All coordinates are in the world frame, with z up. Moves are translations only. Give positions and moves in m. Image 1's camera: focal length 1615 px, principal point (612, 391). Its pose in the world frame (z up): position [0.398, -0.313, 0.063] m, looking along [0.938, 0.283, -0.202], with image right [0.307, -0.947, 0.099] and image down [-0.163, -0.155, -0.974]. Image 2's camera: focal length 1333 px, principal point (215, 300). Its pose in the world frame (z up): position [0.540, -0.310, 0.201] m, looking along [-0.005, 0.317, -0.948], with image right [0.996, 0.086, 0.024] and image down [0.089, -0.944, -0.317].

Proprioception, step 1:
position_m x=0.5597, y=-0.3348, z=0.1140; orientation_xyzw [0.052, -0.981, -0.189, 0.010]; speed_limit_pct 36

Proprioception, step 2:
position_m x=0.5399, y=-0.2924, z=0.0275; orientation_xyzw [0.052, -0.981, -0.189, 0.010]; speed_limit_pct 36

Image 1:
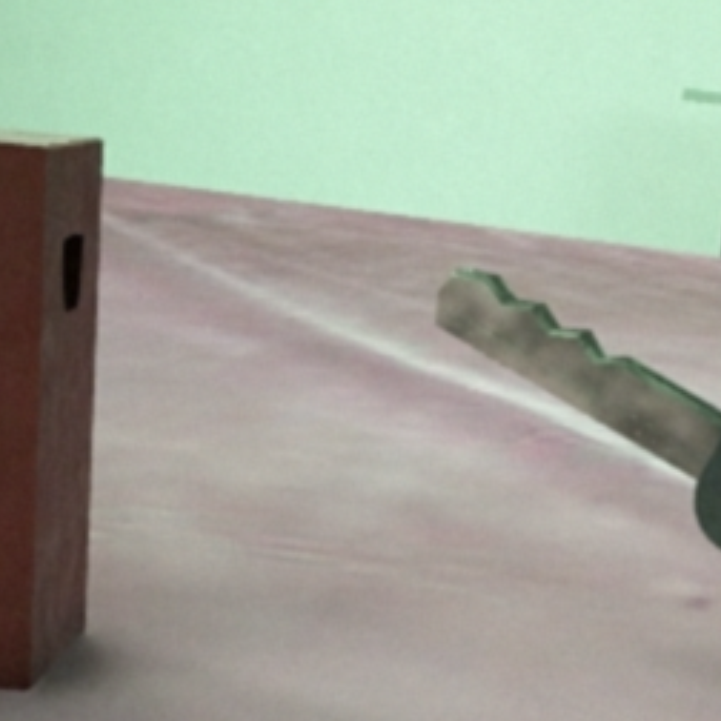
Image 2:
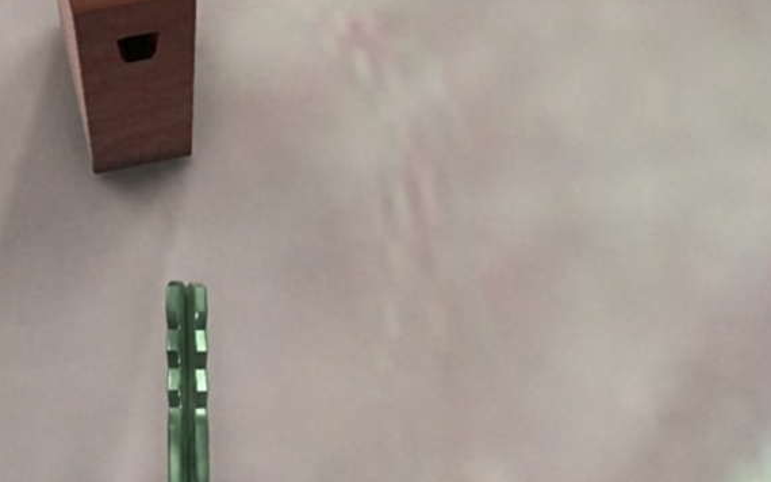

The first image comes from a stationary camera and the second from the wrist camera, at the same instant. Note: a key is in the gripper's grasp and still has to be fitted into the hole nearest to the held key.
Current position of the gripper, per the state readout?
x=0.5399, y=-0.2924, z=0.0275
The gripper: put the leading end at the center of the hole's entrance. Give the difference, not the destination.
x=-0.0097, y=0.0336, z=-0.0020
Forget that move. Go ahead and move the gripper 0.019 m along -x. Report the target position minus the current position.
x=-0.0190, y=0.0000, z=0.0000
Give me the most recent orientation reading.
[0.052, -0.981, -0.189, 0.010]
